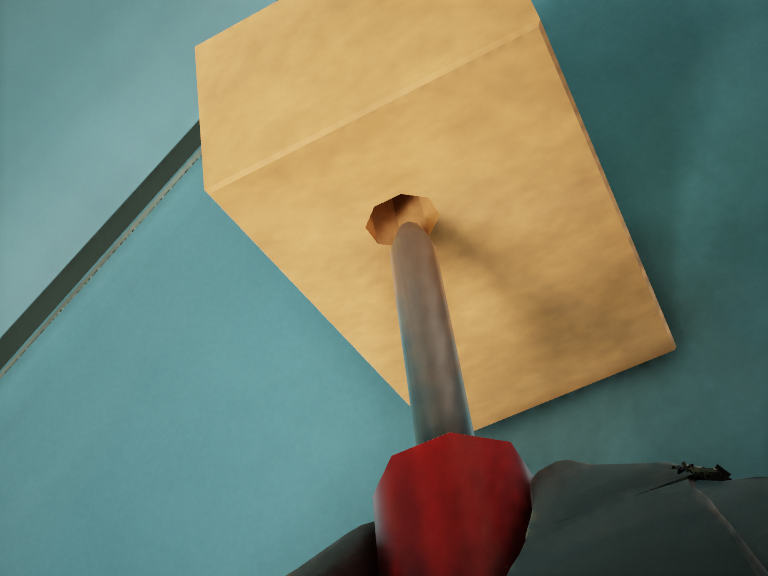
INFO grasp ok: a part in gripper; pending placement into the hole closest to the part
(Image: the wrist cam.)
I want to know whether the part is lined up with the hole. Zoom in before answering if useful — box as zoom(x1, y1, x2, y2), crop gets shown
zoom(230, 130, 560, 460)
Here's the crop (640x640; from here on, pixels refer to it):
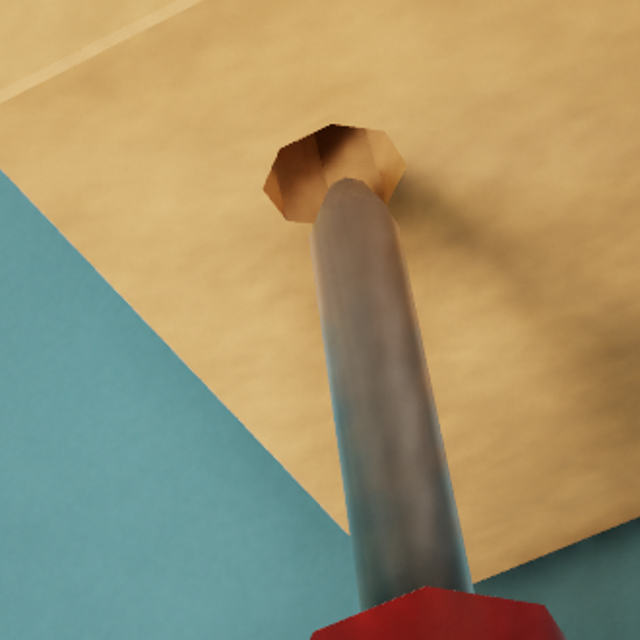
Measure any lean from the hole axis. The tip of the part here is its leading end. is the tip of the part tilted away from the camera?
yes
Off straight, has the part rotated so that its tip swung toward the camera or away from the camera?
Away from the camera
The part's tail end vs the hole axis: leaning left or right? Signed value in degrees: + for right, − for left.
-3
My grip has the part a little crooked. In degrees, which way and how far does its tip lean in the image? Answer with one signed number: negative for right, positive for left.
-3°
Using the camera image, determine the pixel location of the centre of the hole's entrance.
(334, 176)
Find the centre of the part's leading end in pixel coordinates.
(347, 193)
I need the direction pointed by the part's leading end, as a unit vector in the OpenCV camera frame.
[-0.08, -0.63, 0.77]
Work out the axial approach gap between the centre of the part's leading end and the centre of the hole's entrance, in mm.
2 mm
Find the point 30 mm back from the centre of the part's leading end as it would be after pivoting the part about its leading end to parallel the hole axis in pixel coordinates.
(459, 614)
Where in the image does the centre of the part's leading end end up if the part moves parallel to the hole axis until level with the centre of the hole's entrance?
(342, 175)
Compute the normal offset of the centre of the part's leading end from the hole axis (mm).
0 mm
